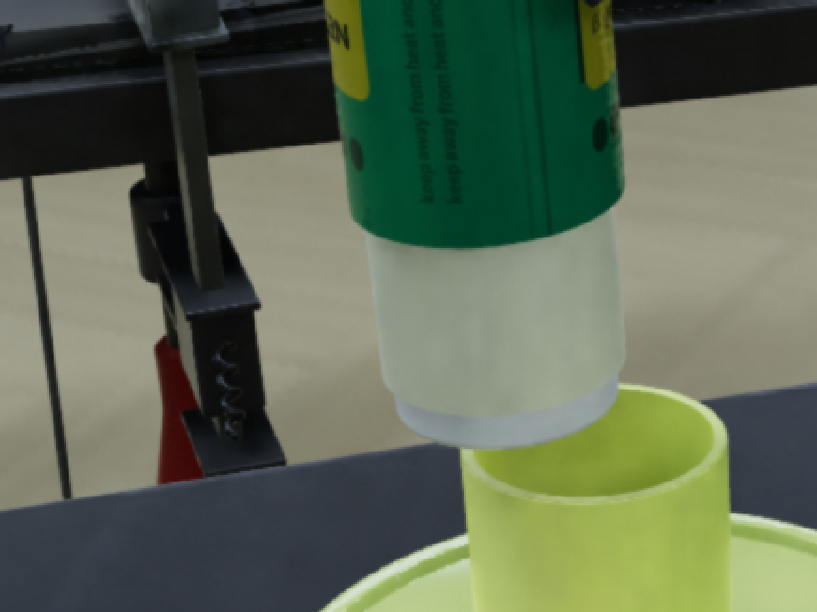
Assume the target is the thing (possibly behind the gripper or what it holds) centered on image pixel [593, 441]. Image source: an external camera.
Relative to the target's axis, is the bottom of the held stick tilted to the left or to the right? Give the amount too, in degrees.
Right, 1 degree
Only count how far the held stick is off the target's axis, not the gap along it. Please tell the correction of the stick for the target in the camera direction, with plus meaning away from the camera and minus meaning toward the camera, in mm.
+7.6 mm
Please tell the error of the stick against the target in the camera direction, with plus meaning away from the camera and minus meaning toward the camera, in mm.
-7.6 mm
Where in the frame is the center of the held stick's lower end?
(508, 402)
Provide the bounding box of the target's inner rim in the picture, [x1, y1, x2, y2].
[476, 388, 713, 498]
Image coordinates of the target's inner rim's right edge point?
(714, 433)
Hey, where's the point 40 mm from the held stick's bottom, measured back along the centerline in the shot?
(474, 62)
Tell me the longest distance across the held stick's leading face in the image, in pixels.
222 px
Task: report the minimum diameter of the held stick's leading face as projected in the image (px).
96 px
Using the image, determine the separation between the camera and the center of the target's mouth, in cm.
35.8 cm
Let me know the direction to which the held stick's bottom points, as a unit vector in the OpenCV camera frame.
[0.09, 0.89, 0.45]
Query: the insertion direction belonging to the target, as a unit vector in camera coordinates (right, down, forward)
[0.06, 0.89, 0.45]
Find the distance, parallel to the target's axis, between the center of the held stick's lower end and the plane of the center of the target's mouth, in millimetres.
9.4 mm
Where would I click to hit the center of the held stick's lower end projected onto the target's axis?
(589, 367)
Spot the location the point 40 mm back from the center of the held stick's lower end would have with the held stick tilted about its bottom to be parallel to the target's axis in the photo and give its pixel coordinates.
(483, 62)
